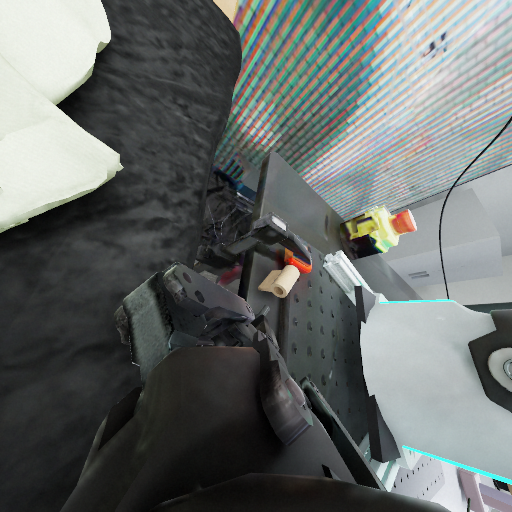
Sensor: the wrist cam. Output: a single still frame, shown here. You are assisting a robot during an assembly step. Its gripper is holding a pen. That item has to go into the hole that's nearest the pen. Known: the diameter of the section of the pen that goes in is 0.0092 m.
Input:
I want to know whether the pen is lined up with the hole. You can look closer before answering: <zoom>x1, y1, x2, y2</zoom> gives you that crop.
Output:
<zoom>210, 240, 310, 340</zoom>
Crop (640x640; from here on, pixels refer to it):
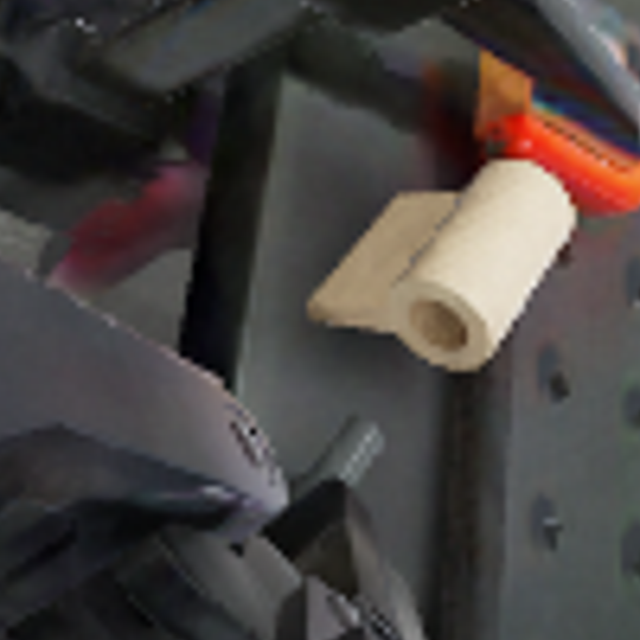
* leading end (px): (366, 428)
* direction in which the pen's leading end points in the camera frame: [0.60, -0.66, 0.45]
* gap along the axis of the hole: 22.1 mm
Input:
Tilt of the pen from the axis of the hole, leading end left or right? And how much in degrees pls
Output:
Can't tell exactly from this view: probably between 7° left and 25° right. A closer look or another angle would help.
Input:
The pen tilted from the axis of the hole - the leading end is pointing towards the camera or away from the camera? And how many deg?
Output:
Hard to tell from this view: somewhere between 33° towards and 1° towards. A closer look or another angle would help.
